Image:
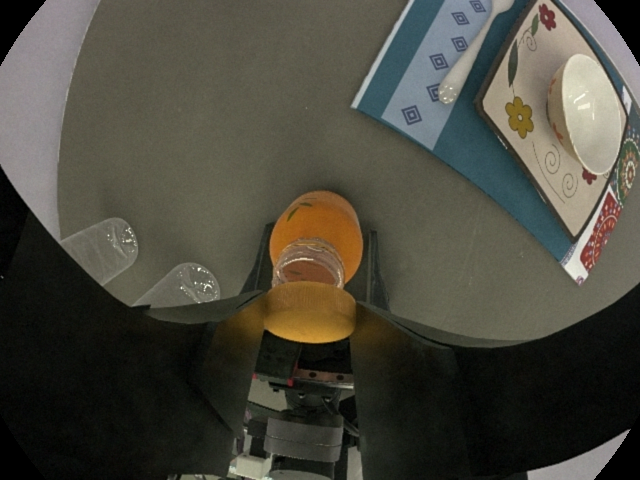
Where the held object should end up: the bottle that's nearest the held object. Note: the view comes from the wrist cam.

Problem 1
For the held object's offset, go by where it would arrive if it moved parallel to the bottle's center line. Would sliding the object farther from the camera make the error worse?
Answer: No

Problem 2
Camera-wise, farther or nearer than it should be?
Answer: Nearer

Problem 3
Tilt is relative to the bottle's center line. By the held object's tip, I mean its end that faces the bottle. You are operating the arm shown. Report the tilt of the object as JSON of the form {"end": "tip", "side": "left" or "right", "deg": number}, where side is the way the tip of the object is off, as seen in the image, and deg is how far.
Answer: {"end": "tip", "side": "left", "deg": 7}

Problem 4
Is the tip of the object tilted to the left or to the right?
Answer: The tip is tilted to the left.

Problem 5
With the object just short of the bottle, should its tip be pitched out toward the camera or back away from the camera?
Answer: Back away from the camera

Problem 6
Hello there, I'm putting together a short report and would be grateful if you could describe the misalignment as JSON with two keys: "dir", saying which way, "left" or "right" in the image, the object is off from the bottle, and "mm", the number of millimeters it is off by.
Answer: {"dir": "right", "mm": 3.7}

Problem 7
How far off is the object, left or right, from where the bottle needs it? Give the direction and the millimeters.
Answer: 3.7 mm right

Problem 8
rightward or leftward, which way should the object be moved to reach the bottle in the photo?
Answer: leftward
